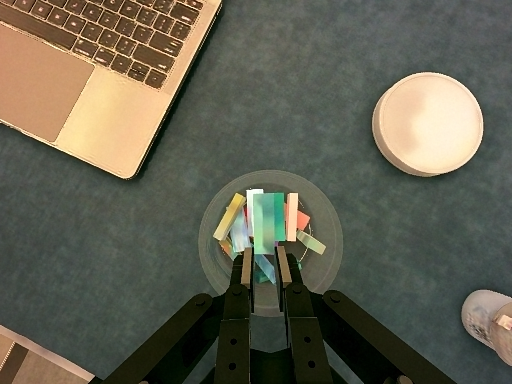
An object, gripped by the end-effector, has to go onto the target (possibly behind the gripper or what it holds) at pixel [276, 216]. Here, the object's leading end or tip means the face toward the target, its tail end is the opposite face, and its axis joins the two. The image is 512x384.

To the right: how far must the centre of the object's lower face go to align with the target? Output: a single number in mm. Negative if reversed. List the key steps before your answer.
Leading end at (263,222), target at (276,216)
Gap along the axis ≈ 33.6 mm
Pushed straight on, it lands at (262,220)
Its miss has a component of 14.3 px to the left
Scale that way ≈ 1.14 px/mm
Offset = 14.3 / 1.14 = 12.5 mm
So: 12.5

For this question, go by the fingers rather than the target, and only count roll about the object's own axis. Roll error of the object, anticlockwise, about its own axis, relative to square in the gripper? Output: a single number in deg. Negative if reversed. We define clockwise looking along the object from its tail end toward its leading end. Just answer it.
-1

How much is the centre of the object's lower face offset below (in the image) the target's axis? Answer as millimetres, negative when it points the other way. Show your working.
Leading end at (263,222), target at (276,216)
Gap along the axis ≈ 33.6 mm
Pushed straight on, it lands at (262,220)
Its miss has a component of 4.0 px toward the bottom of the picture
Scale that way ≈ 1.15 px/mm
Offset = 4.0 / 1.15 = 3.5 mm
So: 3.5

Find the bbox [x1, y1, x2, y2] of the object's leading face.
[253, 193, 274, 251]

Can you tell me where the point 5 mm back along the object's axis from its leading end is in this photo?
(264,223)

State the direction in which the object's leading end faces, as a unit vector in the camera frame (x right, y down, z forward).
[-0.03, 0.03, 1.00]

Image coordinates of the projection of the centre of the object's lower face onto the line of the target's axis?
(280,217)
